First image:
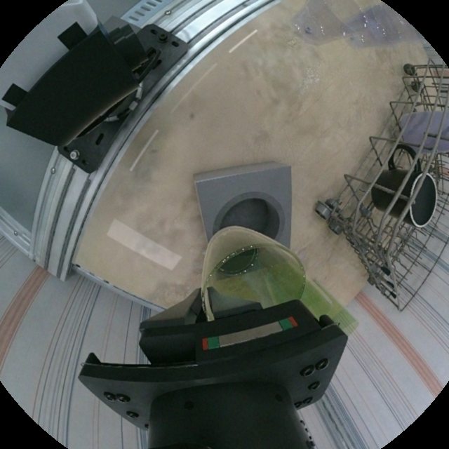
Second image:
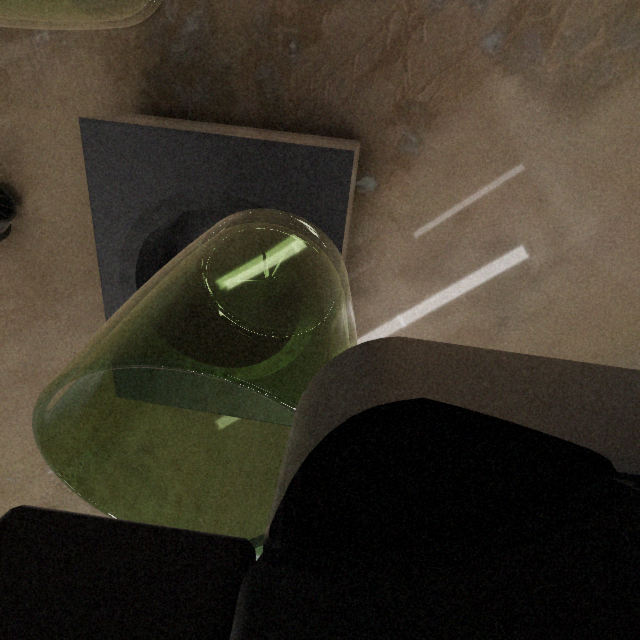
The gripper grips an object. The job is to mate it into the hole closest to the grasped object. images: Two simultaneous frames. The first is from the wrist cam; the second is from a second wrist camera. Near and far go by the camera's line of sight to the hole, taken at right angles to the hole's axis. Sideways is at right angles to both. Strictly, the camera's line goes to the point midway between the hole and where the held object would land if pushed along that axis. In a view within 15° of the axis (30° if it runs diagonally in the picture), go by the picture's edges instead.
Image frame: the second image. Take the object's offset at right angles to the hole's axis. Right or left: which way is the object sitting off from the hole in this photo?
right
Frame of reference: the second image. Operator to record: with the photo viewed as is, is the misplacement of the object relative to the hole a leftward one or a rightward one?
Rightward
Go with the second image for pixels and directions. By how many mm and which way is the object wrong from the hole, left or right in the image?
29 mm right
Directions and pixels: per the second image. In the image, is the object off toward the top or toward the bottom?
Top
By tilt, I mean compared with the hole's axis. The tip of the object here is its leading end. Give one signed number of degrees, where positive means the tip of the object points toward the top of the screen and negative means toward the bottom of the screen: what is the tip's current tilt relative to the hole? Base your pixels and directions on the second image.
12
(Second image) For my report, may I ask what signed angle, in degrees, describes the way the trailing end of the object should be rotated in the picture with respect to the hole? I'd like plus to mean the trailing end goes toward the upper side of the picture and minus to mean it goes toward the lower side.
+12°
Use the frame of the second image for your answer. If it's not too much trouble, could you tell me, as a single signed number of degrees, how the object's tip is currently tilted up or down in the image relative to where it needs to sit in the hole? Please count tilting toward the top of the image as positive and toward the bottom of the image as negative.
+12°
